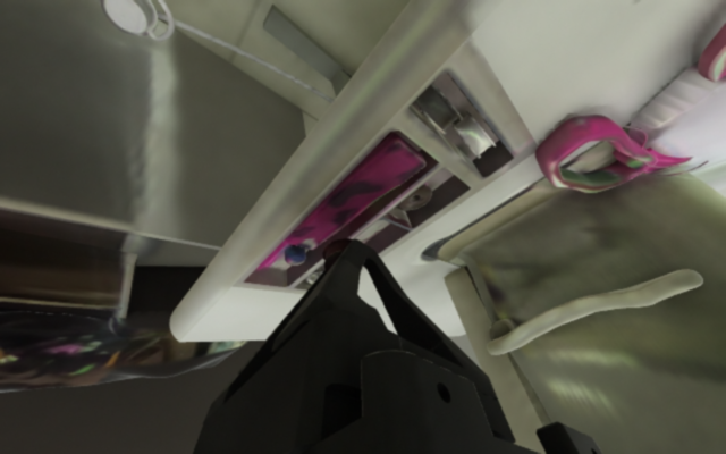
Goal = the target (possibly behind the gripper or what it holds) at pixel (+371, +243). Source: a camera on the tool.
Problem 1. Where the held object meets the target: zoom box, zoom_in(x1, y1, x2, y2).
zoom_in(220, 80, 490, 350)
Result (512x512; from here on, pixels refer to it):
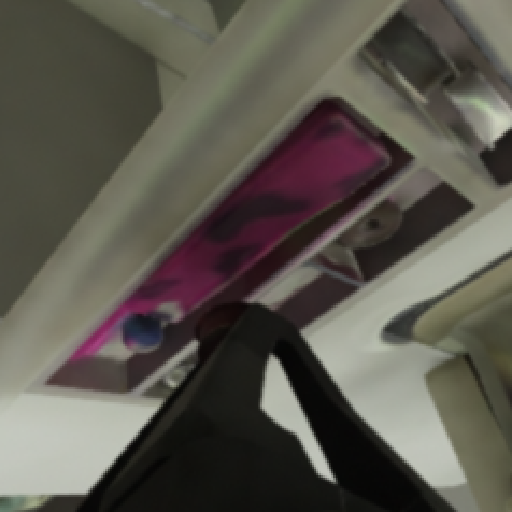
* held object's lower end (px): [230, 327]
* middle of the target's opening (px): [287, 310]
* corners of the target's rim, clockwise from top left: [216, 333], [304, 263], [361, 287], [275, 348]
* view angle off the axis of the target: 60 degrees
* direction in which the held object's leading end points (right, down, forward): [-0.21, -0.66, 0.72]
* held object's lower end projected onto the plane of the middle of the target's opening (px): [222, 283]
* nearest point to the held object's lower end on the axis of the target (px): [298, 350]
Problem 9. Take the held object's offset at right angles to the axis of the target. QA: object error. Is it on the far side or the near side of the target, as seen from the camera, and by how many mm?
Near side, 25.2 mm
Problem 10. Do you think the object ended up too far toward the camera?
Yes
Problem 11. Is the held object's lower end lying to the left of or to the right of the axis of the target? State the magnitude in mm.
18.5 mm left
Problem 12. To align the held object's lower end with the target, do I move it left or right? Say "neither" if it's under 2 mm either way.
right
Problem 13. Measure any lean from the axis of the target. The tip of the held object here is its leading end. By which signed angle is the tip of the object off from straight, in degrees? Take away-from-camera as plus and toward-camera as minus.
+12°
